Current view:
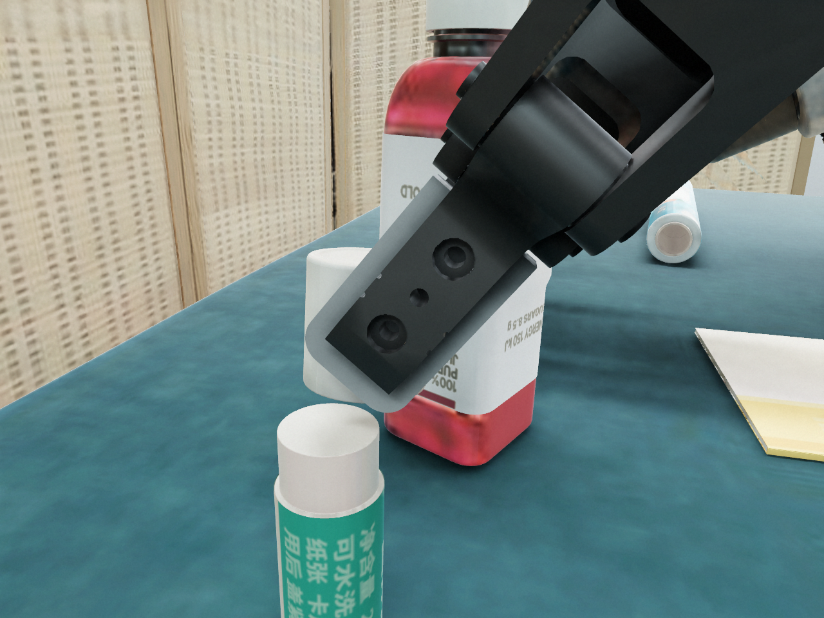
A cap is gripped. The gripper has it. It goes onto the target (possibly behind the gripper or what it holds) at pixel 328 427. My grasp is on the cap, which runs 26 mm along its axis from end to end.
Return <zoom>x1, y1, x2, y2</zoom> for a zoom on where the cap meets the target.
<zoom>240, 260, 570, 590</zoom>
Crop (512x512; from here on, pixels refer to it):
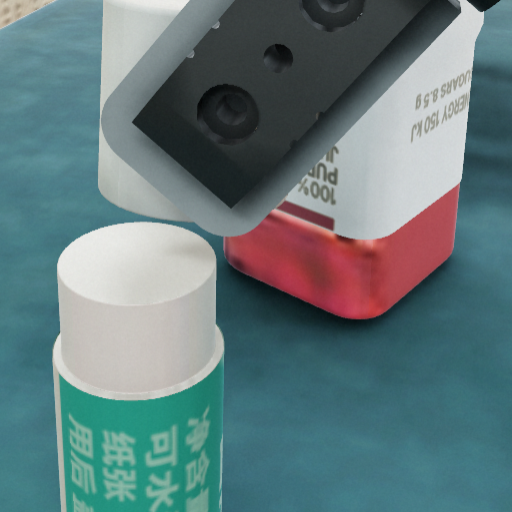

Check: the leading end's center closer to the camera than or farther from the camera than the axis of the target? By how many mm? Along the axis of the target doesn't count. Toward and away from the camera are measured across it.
closer, 2.7 mm

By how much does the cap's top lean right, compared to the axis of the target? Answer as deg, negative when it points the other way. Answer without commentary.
3.4

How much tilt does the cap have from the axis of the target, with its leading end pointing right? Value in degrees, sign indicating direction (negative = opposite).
-3.4

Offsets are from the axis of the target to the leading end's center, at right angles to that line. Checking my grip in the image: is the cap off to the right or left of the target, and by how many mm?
Right, 7.8 mm

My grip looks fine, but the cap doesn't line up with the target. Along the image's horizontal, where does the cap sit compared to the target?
To the right of it.

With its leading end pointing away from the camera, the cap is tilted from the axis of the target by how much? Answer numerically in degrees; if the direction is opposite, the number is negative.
-6.7

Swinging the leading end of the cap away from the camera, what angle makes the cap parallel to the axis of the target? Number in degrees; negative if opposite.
6.7
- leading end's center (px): [193, 186]
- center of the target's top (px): [137, 259]
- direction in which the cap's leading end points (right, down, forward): [-0.07, 0.97, 0.23]
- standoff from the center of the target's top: 12.4 mm
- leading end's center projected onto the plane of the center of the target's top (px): [194, 267]
